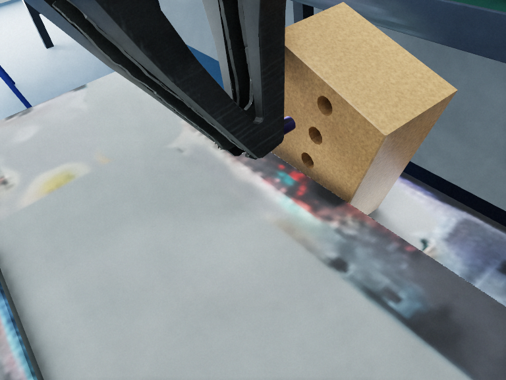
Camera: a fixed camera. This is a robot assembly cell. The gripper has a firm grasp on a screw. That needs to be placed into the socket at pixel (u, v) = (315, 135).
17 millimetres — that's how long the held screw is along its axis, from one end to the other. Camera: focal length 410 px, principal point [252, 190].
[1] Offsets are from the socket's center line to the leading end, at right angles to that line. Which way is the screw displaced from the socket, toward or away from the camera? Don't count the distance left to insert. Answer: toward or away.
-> toward
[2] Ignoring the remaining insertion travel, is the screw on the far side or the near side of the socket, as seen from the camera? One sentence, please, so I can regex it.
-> It is on the near side.
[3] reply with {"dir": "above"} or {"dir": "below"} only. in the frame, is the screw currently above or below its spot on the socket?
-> {"dir": "above"}
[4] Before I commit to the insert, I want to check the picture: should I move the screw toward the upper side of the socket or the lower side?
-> Move it toward the lower side in the picture.
